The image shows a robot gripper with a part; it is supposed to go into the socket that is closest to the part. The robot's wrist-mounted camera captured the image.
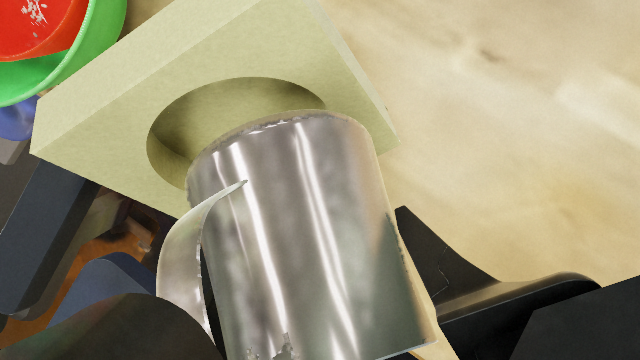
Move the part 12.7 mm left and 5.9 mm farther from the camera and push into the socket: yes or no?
No. Tilt the part's rear end 3 deg left and 9 deg closer to the camera, pivoting on its leading end. Then make that move, and guide it straight in.
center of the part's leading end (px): (278, 158)
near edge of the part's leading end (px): (272, 110)
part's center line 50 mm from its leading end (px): (312, 274)
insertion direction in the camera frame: [-0.24, -0.81, 0.54]
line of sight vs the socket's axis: 51 deg
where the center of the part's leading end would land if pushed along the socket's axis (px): (272, 133)
